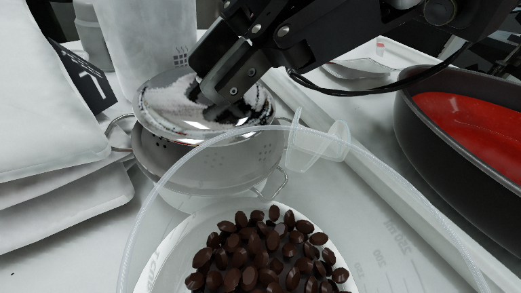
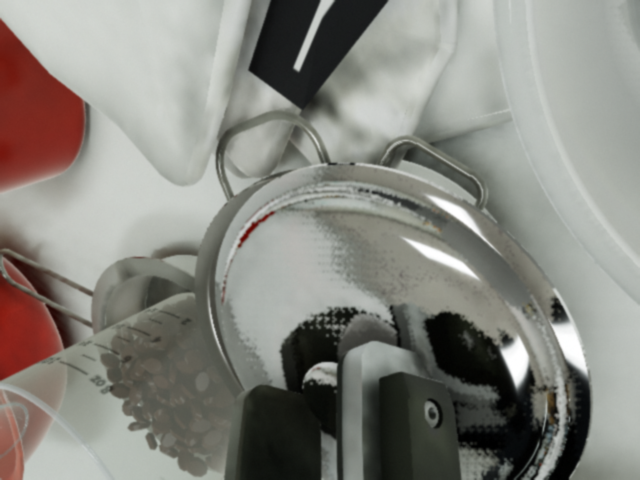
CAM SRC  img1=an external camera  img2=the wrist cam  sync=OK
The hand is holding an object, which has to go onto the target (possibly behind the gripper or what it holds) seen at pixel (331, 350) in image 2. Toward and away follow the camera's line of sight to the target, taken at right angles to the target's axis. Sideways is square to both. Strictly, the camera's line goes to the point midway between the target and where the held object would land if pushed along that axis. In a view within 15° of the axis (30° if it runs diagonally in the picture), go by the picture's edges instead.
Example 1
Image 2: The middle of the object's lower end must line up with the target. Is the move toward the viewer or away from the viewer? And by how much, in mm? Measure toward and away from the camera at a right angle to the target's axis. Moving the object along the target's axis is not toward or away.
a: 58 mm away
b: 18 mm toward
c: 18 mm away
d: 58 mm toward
c
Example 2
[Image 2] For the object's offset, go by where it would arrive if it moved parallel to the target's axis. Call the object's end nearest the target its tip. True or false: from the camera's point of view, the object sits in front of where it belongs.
True
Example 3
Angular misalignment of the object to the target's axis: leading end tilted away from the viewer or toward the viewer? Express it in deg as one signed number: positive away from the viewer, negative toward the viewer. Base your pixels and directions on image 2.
-1
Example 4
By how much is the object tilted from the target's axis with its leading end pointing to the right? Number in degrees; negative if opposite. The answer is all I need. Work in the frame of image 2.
+1
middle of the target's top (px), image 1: (214, 127)
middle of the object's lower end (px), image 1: (209, 99)
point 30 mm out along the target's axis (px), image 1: (214, 88)
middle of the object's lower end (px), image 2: (371, 358)
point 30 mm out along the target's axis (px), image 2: (268, 416)
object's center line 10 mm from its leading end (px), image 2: (351, 381)
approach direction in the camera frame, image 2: [0.51, -0.37, 0.78]
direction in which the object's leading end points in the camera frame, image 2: [0.53, -0.37, 0.76]
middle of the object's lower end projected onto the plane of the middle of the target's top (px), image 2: (389, 336)
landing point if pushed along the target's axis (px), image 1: (209, 111)
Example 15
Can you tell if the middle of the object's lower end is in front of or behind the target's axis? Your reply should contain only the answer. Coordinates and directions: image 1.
behind
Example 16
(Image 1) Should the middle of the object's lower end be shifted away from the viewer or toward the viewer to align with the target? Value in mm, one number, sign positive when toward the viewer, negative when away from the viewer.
+20
